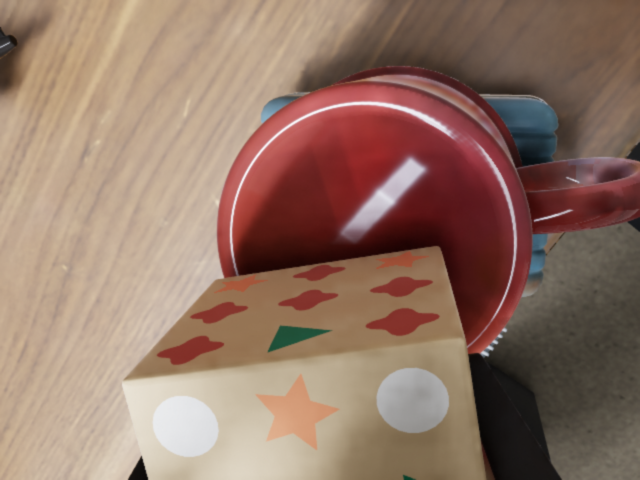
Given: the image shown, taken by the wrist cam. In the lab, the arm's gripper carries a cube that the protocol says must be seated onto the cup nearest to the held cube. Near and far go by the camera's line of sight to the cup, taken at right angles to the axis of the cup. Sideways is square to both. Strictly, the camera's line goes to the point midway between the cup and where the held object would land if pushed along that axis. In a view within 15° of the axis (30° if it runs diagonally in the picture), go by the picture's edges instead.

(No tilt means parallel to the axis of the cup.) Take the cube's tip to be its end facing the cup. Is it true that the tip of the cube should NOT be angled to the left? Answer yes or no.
yes
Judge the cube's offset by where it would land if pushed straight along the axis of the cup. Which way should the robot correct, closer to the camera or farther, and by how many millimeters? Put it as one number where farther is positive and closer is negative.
-29.3 mm
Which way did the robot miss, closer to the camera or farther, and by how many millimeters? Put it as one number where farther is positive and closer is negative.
+29.3 mm
